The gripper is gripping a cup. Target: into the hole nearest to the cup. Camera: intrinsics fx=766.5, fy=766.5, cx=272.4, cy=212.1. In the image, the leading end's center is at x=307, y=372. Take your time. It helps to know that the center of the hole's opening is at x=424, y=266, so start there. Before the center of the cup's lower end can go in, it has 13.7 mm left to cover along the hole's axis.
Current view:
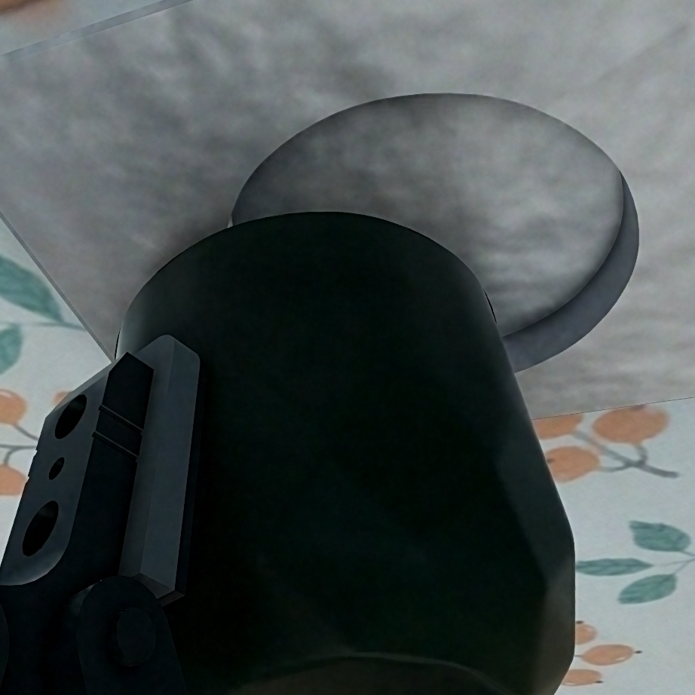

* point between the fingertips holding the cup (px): x=316, y=478
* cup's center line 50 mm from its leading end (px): x=338, y=610
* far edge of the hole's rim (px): x=417, y=390
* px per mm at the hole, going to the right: 5.1
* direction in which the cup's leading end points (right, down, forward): [-0.05, -0.54, 0.84]
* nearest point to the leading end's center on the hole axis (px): x=429, y=317
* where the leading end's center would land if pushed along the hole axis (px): x=310, y=321
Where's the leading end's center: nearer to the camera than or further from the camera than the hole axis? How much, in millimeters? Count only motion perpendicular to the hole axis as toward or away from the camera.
further, 16.8 mm
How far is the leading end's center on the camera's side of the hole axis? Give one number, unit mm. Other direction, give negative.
-16.8
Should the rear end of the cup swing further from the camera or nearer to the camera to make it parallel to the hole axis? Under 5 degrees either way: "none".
further
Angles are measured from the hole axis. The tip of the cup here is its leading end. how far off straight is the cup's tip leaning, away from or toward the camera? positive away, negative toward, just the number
+7°
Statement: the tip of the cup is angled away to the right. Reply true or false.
false
